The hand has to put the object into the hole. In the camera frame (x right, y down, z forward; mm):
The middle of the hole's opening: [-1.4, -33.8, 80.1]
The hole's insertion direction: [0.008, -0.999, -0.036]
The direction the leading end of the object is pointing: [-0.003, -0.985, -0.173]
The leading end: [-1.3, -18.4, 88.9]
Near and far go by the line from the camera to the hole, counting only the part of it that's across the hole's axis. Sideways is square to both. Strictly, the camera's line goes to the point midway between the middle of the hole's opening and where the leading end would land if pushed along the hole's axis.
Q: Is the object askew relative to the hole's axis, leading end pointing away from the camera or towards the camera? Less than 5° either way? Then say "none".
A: towards
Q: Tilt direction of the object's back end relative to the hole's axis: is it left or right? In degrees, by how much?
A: right, 0.8°
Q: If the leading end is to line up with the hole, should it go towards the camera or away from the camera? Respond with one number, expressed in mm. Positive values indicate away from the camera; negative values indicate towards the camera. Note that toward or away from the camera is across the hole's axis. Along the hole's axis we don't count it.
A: -8.3
